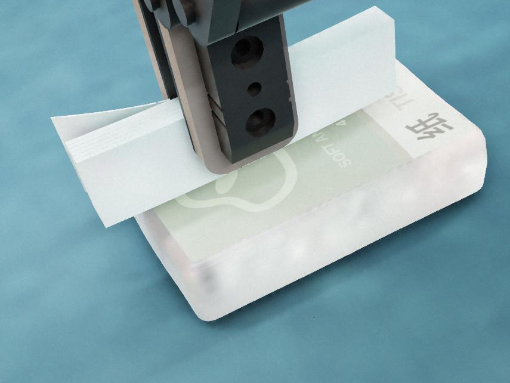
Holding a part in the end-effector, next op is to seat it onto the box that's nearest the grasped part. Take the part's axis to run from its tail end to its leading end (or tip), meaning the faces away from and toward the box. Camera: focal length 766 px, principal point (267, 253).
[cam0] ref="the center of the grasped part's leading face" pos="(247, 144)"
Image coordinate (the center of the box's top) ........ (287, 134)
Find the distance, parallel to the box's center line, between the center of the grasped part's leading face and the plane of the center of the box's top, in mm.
3 mm
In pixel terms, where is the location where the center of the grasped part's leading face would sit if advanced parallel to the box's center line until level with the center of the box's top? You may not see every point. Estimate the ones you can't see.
(249, 156)
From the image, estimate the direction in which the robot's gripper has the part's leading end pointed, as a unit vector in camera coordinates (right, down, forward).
[0.15, 0.66, 0.74]
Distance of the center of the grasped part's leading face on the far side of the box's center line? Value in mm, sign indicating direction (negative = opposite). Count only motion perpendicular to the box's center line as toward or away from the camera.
-6
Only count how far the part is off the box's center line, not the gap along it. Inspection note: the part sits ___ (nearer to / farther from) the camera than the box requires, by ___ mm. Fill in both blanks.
Nearer to, 6 mm
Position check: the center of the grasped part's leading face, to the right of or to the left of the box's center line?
left
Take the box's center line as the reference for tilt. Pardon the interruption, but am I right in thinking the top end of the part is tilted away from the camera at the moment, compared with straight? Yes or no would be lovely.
No
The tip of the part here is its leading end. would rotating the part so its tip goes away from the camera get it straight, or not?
no
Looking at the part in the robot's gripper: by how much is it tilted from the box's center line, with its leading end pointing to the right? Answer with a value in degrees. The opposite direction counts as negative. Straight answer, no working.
+1
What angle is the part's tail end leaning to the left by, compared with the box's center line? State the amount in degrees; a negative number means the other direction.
+1
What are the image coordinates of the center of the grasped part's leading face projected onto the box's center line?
(285, 122)
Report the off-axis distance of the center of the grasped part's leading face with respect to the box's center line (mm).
11
